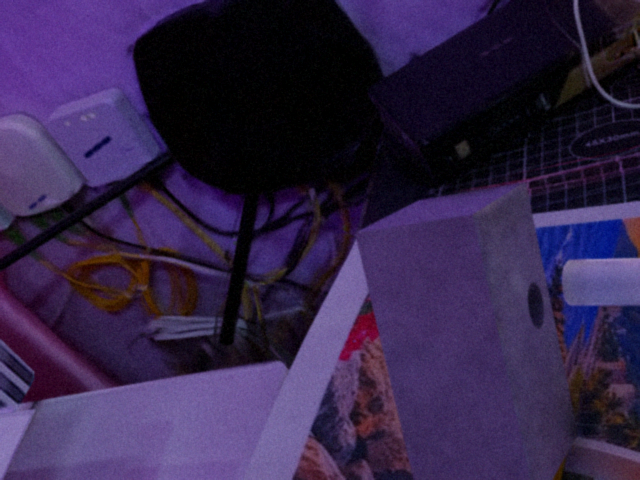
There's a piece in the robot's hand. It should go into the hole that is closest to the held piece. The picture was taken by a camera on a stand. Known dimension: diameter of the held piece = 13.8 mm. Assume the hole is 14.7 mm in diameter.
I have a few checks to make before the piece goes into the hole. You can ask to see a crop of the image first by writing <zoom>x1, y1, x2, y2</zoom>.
<zoom>460, 190, 640, 370</zoom>
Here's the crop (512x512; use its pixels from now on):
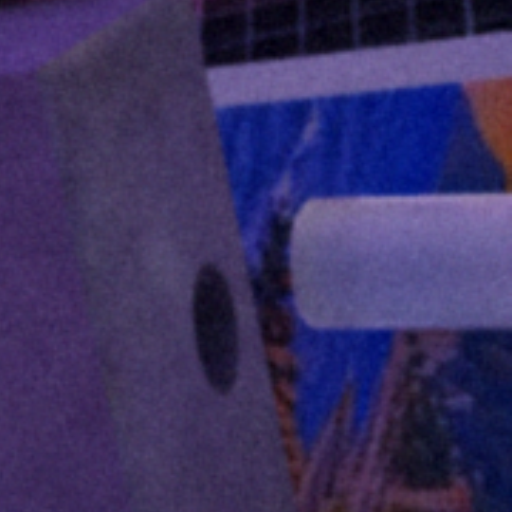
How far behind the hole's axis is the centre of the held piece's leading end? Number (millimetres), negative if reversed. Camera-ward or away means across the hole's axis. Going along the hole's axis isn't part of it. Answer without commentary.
-6.6
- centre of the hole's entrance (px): (216, 328)
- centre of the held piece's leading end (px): (300, 263)
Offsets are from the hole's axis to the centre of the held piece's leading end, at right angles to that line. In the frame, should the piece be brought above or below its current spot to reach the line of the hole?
Below
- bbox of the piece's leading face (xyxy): [286, 199, 313, 327]
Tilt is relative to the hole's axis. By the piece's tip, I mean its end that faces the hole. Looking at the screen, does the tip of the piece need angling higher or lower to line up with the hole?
Lower
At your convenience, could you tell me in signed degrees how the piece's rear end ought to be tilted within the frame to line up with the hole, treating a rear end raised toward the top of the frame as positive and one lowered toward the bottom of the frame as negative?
+5°
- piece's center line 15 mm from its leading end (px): (447, 260)
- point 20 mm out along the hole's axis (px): (398, 311)
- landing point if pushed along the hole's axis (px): (190, 275)
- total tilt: 7°
